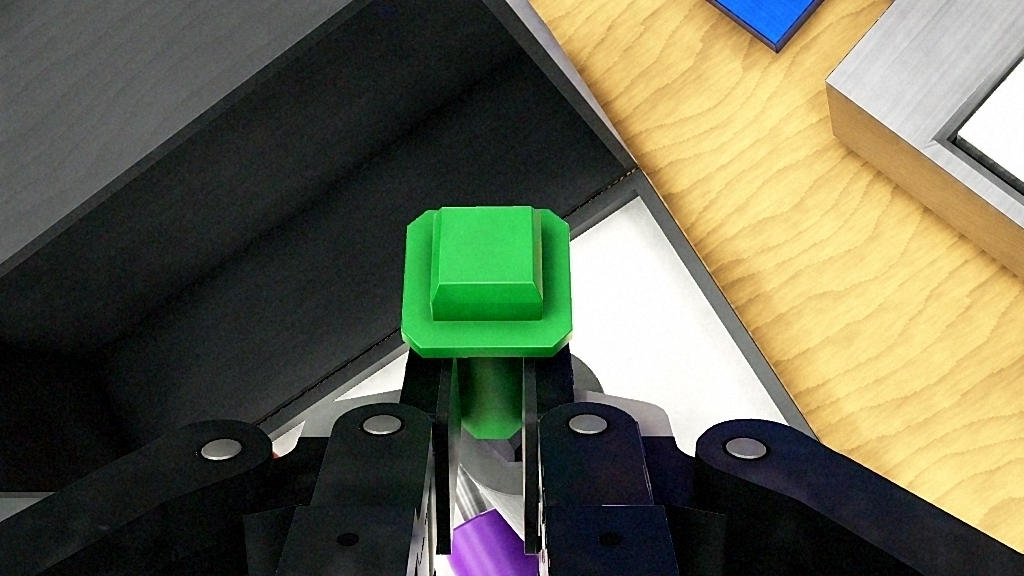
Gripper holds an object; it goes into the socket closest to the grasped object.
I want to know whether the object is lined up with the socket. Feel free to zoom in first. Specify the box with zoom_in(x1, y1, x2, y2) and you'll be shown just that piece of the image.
zoom_in(330, 190, 680, 540)
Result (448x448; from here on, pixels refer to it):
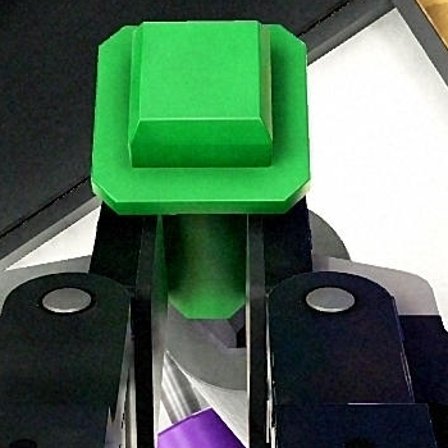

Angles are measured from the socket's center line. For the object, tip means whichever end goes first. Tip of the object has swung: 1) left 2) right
1

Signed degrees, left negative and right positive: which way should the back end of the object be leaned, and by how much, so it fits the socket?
-12°

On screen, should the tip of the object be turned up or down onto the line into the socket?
up

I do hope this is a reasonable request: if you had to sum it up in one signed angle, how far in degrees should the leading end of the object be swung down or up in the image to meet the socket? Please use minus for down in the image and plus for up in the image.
+7°

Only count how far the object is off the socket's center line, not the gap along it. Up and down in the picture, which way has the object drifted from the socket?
Down

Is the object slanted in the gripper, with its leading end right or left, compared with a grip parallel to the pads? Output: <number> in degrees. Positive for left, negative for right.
0
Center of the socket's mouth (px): (251, 290)
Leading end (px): (208, 274)
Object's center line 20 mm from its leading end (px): (205, 197)
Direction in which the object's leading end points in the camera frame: [0.01, 0.55, 0.84]
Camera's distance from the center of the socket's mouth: 20.6 cm
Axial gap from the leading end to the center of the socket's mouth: 0.013 m
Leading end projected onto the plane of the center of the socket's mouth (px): (229, 307)
